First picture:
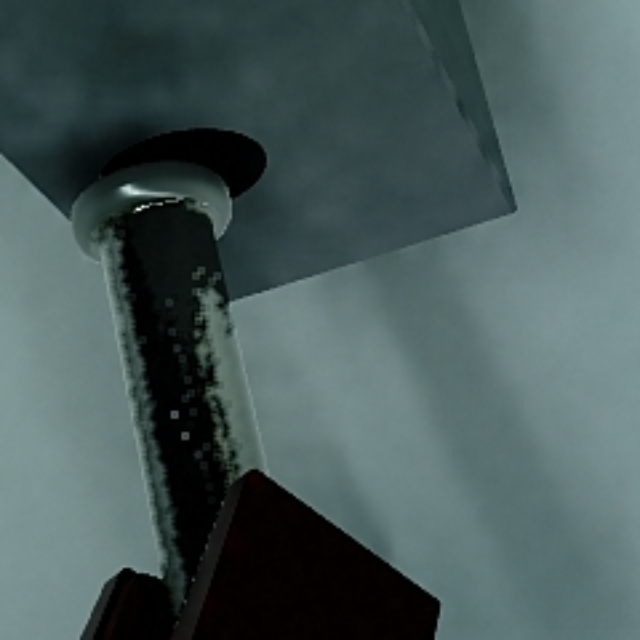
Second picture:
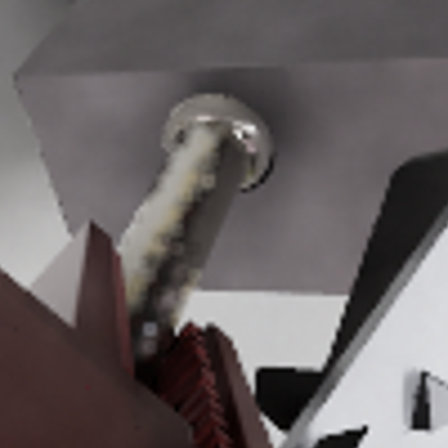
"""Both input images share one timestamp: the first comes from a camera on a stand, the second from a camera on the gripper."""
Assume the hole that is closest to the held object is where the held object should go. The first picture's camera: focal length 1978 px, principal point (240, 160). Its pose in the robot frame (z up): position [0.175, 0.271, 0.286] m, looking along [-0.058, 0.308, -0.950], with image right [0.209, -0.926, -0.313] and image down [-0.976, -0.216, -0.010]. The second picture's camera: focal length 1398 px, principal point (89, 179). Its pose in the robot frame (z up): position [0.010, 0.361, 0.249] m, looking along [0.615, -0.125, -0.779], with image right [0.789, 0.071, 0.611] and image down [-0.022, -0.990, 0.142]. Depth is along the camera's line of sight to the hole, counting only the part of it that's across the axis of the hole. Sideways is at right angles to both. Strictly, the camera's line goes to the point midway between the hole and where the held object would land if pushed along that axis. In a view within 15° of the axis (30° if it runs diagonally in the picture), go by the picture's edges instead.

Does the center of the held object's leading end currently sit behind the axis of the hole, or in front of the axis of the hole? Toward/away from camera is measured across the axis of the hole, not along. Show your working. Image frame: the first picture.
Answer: The first picture: leading end at (148, 201), hole at (182, 174)
The second picture: leading end at (220, 137), hole at (220, 146)
Let g be the gap along the axis, d the offset away from the first picture's camera, and s the offset to the right in the first picture
s ≈ -4.0 mm
In the first picture it looks 2.1 mm out along the axis: 0.88 g + 0.48 d + 0.01 s = 2.1
In the second picture it looks -0.6 mm across the axis (right is positive): -0.92 d + 0.39 s = -0.6
Solving: g = 3.0 mm, d = -1.0 mm
Final answer: in front

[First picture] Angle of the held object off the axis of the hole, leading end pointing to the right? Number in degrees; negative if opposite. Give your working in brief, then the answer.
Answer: Leading end at (148, 201)
30 mm back along its center line: (203, 463)
If it were straight, that would be at (196, 471)
The difference has a component of 8.2 px to the right
At about 10.42 px/mm, that's 8.2 / 10.42 = 0.8 mm
Its back end leans asin(0.8 / 30) = 2° that way, so its leading end points to the left
Final answer: -2

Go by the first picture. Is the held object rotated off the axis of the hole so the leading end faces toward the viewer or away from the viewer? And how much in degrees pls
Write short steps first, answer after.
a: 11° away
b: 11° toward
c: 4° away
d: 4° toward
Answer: If it were straight, the held object would be seen about 62° from end-on
It's seen about 58° from end-on
Its back end leans 62 - 58 = 4° toward the viewer, so its leading end points away from the viewer
Final answer: c
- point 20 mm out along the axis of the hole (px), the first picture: (215, 345)
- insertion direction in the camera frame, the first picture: [-0.18, -0.86, 0.49]
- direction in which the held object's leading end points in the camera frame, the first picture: [-0.20, -0.82, 0.53]
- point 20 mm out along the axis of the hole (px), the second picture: (174, 221)
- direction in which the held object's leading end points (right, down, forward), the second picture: [0.35, -0.60, 0.72]
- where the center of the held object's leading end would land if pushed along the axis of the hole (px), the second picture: (227, 126)
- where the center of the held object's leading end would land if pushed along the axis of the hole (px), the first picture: (144, 176)

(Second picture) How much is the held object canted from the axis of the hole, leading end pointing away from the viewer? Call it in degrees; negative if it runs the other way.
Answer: 0
